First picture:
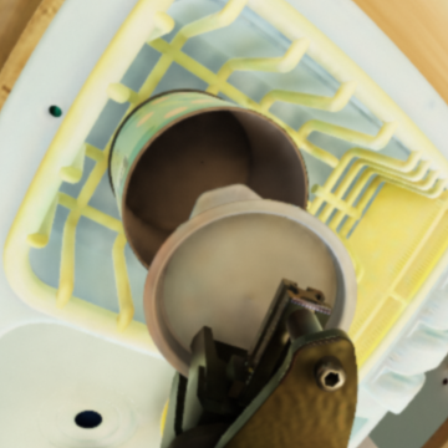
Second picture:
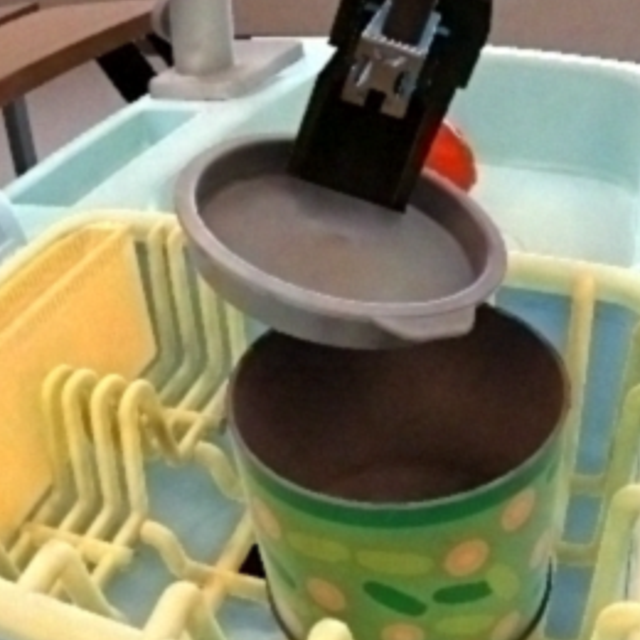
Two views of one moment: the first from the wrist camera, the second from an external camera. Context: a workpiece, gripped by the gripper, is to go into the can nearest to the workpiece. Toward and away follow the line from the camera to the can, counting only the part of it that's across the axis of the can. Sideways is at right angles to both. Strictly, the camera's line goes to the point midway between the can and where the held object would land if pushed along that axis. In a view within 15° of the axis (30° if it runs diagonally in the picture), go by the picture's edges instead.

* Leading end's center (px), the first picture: (249, 293)
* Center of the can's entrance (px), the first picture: (220, 205)
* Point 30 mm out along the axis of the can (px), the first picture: (255, 243)
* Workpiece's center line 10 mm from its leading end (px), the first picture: (252, 307)
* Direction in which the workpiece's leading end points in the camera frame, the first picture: [-0.07, -0.26, 0.96]
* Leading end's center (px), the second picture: (333, 252)
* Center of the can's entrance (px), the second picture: (396, 380)
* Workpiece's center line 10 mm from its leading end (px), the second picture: (345, 209)
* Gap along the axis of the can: 14.2 mm
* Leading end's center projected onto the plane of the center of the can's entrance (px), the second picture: (338, 313)
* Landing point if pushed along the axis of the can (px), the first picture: (234, 273)
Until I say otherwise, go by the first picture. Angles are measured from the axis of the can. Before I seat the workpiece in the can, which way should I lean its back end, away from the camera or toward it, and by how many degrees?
Away from the camera, by 15 degrees.
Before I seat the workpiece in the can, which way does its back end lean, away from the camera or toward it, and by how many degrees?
Toward the camera, by 15 degrees.
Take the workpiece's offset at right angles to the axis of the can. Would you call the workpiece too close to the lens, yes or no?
No
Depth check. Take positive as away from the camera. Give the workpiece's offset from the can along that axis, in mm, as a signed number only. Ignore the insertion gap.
+24.2
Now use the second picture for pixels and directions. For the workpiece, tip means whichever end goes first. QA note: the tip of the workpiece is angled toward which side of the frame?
Left
